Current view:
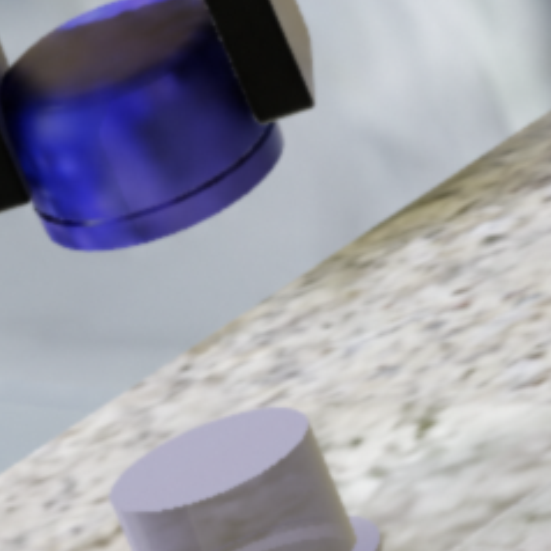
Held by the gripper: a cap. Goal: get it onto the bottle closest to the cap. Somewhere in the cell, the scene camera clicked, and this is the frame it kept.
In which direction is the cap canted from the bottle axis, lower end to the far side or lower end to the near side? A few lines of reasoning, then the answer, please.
If it were straight, the cap would be seen about 74° from end-on
It's seen about 66° from end-on
Its tail end leans 74 - 66 = 8° to the near side, so its lower end points to the far side
Final answer: far side
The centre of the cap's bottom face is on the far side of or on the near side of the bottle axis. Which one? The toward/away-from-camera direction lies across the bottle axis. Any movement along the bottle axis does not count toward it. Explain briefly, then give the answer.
Lower end at (164, 181), bottle at (208, 458)
Gap along the axis ≈ 35.3 mm
Pushed straight on, it lands at (270, 440)
Its miss has a component of 6.6 px to the near side
Scale that way ≈ 2.78 px/mm
Offset = 6.6 / 2.78 = 2.4 mm
Final answer: near side
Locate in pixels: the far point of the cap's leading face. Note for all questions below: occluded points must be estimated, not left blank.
(144, 135)
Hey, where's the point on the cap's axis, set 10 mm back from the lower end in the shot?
(134, 110)
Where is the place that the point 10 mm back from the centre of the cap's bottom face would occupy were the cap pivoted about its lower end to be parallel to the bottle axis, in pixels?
(133, 107)
